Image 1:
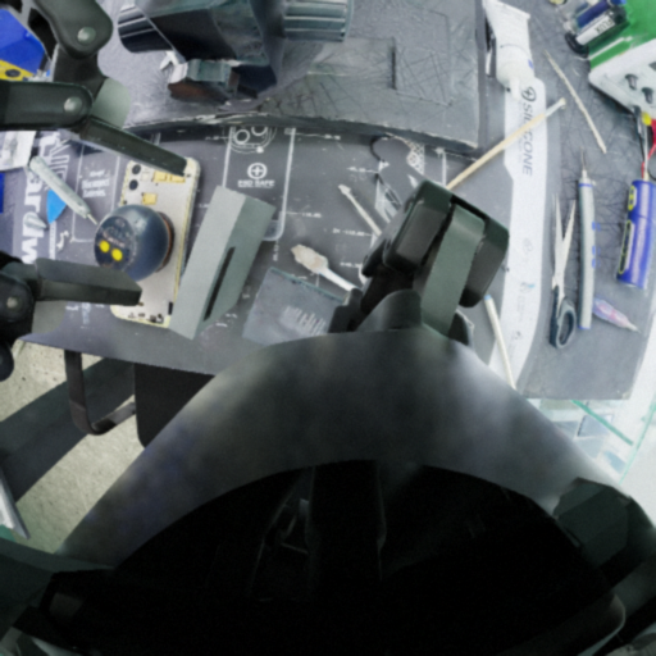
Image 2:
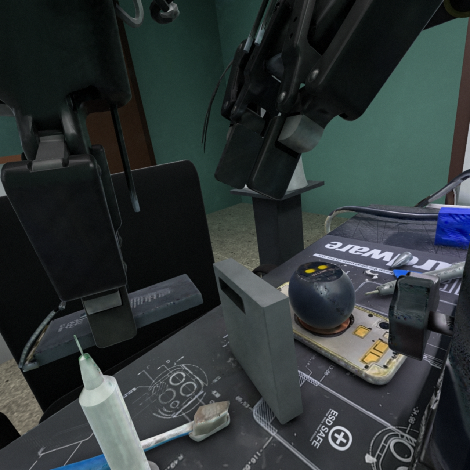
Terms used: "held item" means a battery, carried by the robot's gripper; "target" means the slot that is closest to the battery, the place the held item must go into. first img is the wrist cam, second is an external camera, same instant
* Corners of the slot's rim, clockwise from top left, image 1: (228, 250), (234, 249), (210, 315), (203, 320)
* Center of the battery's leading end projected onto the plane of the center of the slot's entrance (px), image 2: (229, 274)
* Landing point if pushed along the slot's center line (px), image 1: (210, 281)
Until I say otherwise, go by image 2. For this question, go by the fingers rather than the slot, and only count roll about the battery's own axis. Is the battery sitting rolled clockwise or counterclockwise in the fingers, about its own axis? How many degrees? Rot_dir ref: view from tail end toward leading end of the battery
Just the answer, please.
5° counterclockwise
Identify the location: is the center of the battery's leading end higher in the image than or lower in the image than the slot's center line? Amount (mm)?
13.8 mm higher
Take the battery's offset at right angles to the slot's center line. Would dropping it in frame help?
Yes
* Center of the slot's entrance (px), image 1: (218, 284)
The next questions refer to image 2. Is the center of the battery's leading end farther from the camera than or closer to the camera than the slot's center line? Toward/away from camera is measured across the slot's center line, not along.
Closer
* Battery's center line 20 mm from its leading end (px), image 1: (287, 316)
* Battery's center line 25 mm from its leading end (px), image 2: (159, 298)
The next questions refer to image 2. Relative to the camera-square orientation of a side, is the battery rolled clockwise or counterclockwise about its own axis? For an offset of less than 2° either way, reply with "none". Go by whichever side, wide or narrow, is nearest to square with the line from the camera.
Clockwise
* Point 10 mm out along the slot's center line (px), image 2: (218, 297)
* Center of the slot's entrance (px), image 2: (230, 293)
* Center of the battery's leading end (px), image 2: (194, 286)
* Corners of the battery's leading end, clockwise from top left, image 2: (186, 272), (202, 291), (204, 302), (188, 282)
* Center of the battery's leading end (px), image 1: (253, 301)
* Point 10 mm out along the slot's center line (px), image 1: (232, 291)
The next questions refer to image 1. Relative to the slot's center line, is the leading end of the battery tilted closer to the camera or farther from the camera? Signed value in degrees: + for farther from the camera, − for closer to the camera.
-1
